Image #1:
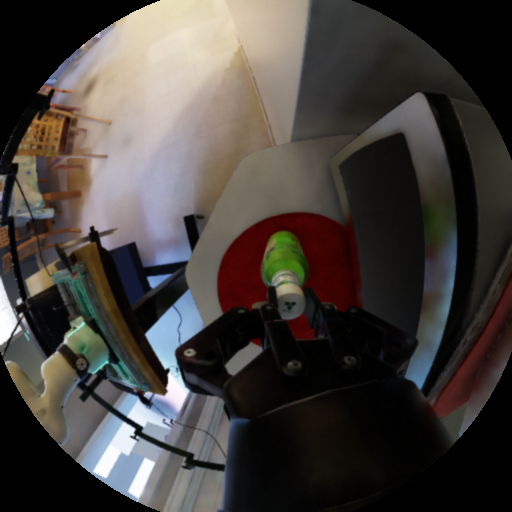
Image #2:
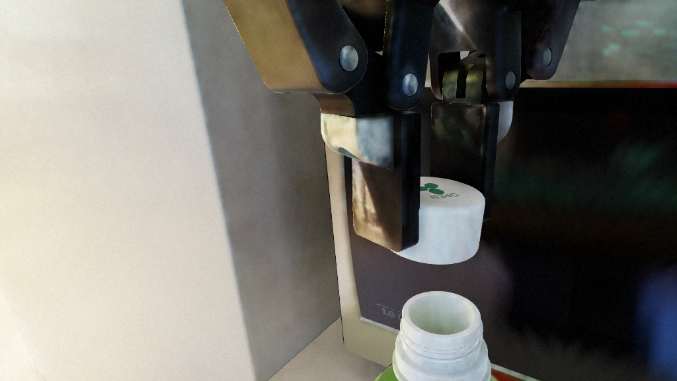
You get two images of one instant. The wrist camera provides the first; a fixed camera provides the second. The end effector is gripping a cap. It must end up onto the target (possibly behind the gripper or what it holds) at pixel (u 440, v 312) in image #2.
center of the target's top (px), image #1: (285, 290)
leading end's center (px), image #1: (287, 296)
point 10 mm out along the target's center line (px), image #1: (286, 294)
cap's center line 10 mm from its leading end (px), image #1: (288, 302)
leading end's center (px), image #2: (428, 242)
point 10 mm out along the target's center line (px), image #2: (440, 286)
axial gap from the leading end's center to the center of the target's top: 0.0235 m
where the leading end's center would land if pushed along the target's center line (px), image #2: (428, 304)
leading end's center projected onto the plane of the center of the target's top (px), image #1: (286, 285)
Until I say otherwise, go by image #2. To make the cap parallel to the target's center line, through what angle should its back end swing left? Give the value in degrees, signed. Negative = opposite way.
6
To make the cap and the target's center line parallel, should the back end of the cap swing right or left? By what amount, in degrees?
6° left
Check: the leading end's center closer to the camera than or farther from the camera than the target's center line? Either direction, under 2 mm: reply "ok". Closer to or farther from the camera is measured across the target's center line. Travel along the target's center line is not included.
farther
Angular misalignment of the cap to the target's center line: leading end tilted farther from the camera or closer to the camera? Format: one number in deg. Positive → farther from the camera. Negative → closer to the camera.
-2
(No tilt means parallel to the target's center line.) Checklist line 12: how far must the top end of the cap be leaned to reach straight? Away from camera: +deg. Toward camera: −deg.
-2°
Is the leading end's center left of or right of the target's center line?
left
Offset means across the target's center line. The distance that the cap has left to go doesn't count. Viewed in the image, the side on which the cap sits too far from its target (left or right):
Left
